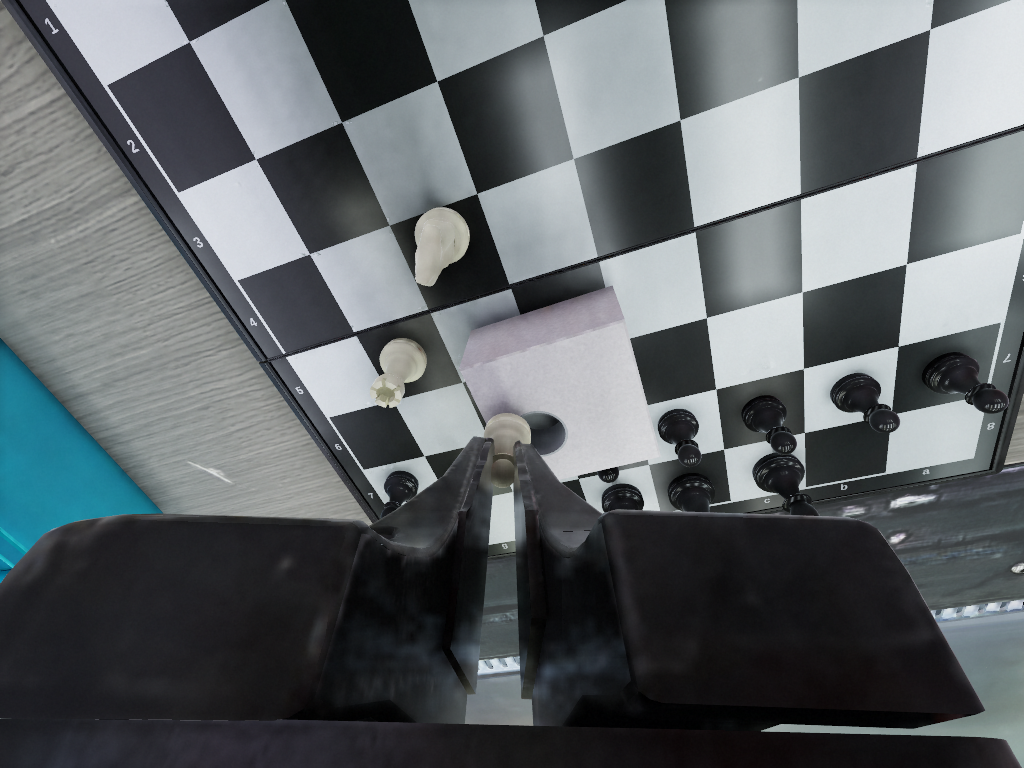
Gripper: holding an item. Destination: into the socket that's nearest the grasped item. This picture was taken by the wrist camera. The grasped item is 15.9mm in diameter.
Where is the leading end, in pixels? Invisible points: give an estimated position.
(508, 430)
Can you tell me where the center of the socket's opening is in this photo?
(538, 434)
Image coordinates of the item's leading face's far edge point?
(507, 447)
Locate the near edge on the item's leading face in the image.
(508, 412)
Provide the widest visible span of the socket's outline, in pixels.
54
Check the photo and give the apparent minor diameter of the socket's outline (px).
42
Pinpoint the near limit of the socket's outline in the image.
(540, 412)
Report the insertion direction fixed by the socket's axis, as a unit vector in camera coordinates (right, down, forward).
[0.06, -0.53, 0.85]
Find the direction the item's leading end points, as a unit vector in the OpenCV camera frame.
[0.07, -0.55, 0.83]
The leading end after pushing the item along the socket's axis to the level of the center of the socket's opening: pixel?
(508, 425)
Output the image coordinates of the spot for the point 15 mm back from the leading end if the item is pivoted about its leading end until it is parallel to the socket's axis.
(504, 459)
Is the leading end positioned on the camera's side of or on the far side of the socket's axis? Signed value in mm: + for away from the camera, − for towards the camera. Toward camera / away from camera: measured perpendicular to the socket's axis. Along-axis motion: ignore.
-3.3
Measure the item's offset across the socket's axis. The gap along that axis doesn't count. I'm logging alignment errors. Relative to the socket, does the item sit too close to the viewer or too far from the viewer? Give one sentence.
It sits too close to the viewer.
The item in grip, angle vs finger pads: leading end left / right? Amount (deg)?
3 deg right
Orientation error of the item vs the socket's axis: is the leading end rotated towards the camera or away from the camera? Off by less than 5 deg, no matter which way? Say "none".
none
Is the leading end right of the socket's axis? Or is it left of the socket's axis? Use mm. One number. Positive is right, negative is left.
-10.7
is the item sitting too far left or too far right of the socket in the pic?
too far left
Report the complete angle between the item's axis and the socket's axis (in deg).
1
